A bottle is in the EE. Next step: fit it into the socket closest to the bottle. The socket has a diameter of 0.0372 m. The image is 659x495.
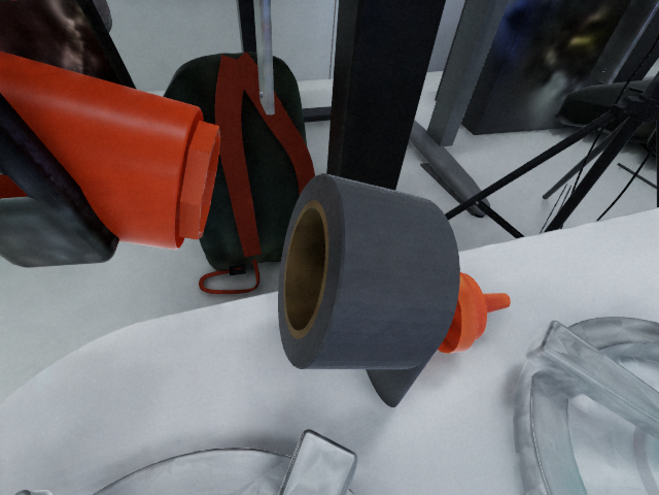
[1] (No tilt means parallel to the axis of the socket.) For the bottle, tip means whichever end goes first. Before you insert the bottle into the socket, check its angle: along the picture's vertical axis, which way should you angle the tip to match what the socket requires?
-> Up
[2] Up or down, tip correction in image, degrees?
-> Up 2°
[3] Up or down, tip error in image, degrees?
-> Down 2°
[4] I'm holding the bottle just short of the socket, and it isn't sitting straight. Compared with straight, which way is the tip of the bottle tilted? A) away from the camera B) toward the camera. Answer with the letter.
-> B
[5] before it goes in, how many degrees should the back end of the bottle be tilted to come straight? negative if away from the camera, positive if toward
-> +5°
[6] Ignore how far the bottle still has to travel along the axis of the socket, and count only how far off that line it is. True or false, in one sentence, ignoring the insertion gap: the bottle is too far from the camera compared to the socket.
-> False, it is not too far from the camera.
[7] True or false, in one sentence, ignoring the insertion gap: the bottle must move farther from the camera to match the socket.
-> True, it must move farther from the camera.
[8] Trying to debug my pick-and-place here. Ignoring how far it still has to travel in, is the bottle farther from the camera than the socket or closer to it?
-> Closer
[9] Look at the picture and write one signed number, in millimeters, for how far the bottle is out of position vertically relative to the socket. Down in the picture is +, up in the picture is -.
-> -18.7 mm
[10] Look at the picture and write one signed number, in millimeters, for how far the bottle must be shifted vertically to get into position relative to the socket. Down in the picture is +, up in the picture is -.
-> +18.7 mm
